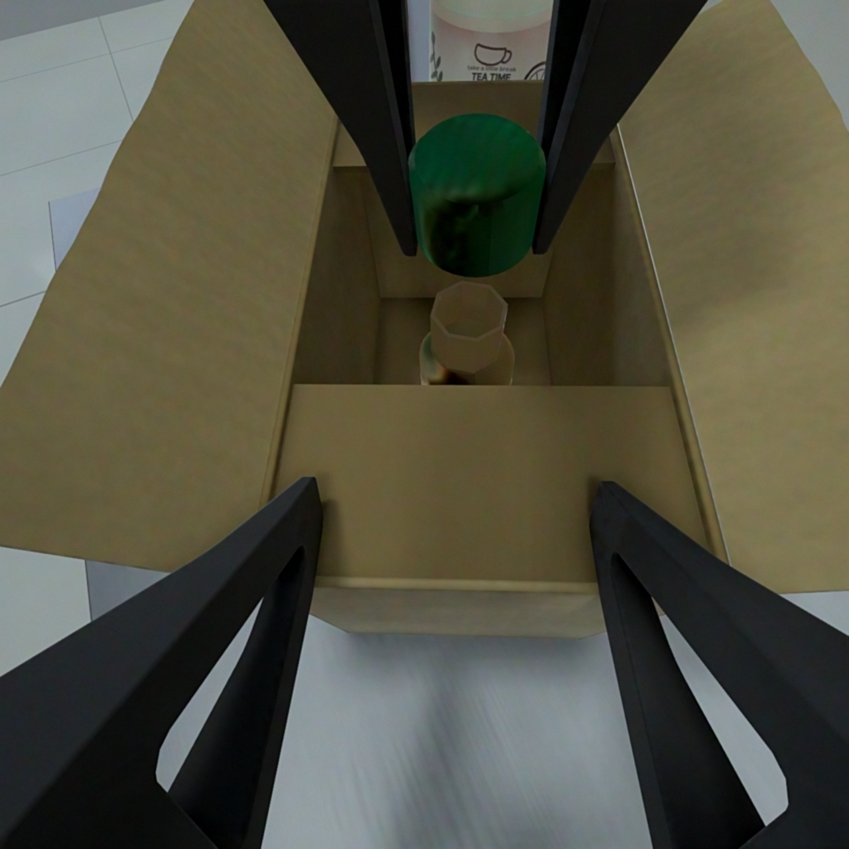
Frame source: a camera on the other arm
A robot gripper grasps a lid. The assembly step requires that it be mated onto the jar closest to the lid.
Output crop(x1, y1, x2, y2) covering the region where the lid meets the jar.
crop(280, 40, 620, 380)
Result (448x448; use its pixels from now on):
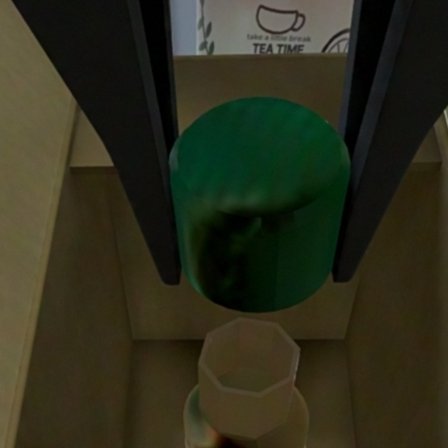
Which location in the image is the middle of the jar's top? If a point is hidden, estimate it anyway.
[249, 355]
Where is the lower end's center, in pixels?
[256, 249]
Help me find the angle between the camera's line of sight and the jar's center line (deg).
41
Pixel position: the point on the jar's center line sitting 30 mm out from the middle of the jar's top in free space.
[255, 263]
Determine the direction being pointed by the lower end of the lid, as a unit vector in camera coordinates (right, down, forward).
[0.06, 0.34, 0.94]
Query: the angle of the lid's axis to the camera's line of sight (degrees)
42
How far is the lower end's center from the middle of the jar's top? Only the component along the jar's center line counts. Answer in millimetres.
36.8 mm
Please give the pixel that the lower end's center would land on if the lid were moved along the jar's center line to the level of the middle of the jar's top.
[248, 366]
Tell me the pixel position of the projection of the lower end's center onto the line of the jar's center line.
[257, 237]
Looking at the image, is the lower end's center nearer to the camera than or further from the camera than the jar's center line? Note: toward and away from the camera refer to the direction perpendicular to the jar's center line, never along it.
nearer
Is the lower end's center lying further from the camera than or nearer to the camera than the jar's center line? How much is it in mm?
3.8 mm nearer
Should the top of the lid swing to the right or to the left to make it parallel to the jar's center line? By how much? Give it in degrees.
1° right
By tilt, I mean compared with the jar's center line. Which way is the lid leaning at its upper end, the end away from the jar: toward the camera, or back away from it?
Toward the camera
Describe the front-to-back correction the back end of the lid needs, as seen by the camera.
Leaning away from the camera
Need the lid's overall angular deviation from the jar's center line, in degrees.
8
